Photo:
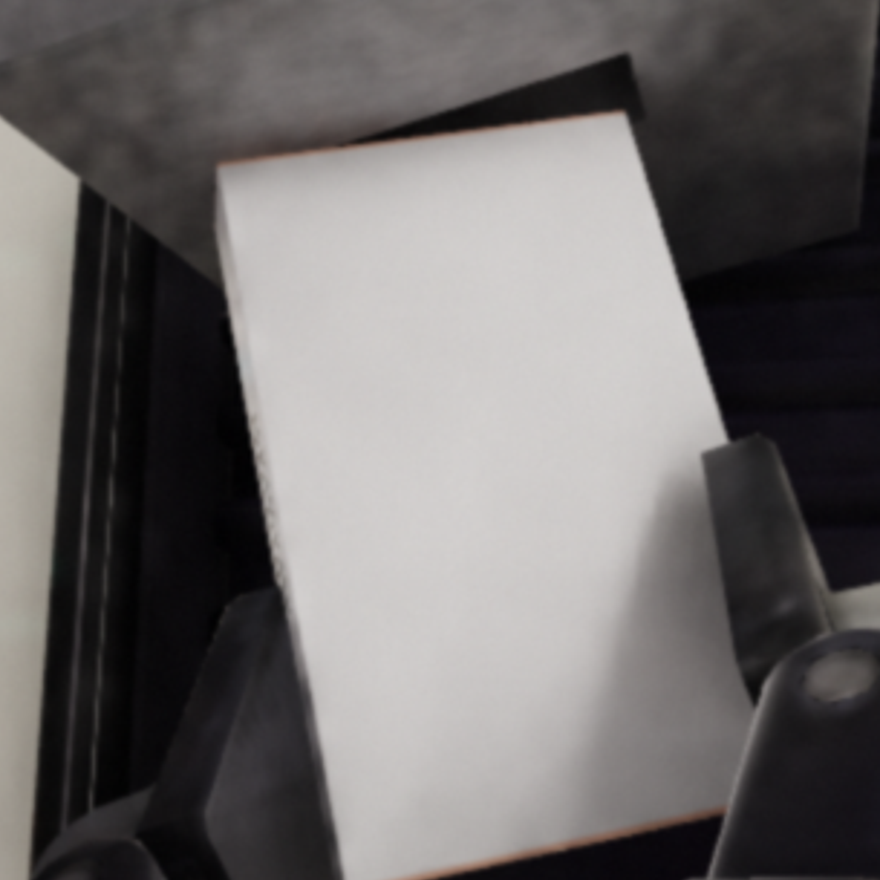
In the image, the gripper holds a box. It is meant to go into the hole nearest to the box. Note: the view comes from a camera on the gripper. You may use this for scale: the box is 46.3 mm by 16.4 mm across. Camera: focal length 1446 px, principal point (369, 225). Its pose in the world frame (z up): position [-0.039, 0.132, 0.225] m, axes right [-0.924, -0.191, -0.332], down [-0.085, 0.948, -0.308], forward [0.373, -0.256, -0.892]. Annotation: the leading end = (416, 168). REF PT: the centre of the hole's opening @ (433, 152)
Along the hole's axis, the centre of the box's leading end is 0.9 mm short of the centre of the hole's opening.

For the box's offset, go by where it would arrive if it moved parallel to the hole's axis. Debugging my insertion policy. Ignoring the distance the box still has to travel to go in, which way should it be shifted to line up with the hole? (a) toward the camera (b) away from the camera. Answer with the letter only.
a
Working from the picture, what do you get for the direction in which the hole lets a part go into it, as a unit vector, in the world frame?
[0.41, -0.91, 0.00]
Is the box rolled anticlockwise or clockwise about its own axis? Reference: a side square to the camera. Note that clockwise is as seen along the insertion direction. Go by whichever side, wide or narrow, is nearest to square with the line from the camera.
Clockwise
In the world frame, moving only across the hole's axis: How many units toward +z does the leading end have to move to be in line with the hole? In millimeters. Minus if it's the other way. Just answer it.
0.7
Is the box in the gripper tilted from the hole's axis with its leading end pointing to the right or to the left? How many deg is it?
0 degrees
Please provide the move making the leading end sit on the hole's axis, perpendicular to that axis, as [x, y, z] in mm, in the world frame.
[-2.4, -1.1, 0.7]
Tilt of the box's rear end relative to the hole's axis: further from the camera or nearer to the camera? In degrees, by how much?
Nearer, 1 degree
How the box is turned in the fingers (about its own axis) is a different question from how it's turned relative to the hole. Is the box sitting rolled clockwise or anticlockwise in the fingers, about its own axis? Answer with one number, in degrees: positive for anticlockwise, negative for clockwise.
-28
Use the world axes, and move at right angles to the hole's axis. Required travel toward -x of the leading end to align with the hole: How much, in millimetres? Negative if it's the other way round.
2.4
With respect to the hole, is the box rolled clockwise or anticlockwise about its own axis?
Clockwise
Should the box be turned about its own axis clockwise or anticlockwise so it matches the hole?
Anticlockwise
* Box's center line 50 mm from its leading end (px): (521, 605)
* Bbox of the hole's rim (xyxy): [209, 51, 647, 238]
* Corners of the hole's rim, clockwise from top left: (209, 187), (629, 51), (647, 119), (265, 238)
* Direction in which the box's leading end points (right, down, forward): [-0.20, -0.89, 0.40]
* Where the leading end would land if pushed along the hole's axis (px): (414, 161)
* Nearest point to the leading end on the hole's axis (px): (435, 159)
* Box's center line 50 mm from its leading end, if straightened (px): (523, 606)
